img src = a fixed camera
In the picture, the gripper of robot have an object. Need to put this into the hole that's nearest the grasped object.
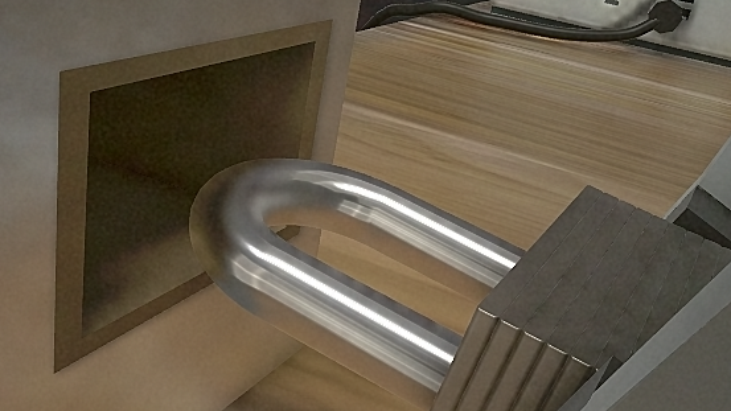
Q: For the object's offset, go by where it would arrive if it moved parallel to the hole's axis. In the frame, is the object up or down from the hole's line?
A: It's down from the line in the frame.
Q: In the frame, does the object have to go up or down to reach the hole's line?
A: It has to go up in the frame.
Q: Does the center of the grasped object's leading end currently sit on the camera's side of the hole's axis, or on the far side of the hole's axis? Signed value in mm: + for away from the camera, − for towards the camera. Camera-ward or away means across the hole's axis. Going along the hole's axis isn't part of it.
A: -1.3
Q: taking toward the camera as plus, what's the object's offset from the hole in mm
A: +1.3 mm
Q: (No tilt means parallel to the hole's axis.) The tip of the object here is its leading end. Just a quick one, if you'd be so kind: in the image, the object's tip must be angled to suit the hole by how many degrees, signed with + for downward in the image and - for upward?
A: +8°
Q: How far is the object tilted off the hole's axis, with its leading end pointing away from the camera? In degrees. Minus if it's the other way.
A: -4
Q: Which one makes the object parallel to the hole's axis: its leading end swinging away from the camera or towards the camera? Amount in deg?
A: away, 4 deg
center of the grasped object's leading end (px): [215, 184]
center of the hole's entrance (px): [210, 174]
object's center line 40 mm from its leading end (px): [527, 347]
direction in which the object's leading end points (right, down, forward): [-0.84, -0.47, 0.28]
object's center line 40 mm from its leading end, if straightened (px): [546, 299]
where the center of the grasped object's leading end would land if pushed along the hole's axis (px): [202, 179]
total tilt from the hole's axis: 9 deg
